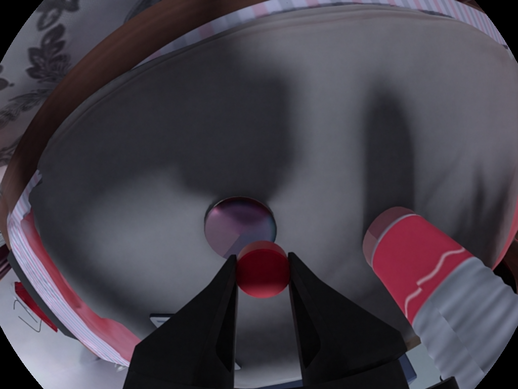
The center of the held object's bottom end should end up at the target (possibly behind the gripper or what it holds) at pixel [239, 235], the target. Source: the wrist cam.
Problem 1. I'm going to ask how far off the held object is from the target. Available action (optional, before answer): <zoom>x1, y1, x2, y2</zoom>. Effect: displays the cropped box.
<zoom>160, 170, 330, 340</zoom>
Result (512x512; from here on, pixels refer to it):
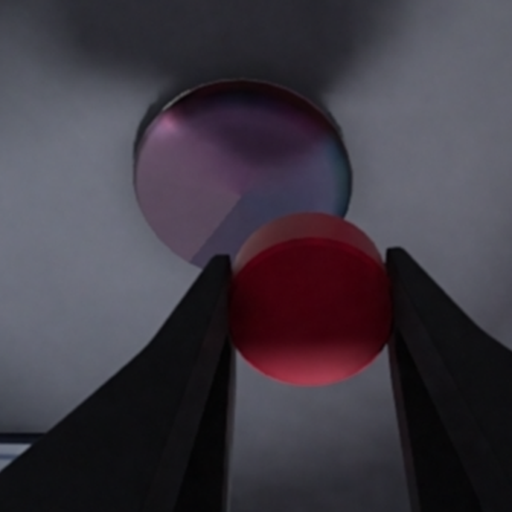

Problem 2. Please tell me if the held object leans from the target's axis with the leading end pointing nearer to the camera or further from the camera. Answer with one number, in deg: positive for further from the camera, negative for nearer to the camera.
13

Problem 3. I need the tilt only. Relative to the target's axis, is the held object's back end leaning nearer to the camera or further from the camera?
nearer
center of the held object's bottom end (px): (308, 284)
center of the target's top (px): (239, 197)
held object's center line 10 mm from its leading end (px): (310, 308)
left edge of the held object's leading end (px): (231, 280)
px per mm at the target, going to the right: 4.1
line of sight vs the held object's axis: 26°
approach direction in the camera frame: [-0.02, -0.32, 0.95]
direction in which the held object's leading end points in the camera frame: [-0.01, -0.10, 1.00]

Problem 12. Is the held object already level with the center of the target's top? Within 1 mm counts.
no
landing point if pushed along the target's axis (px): (304, 197)
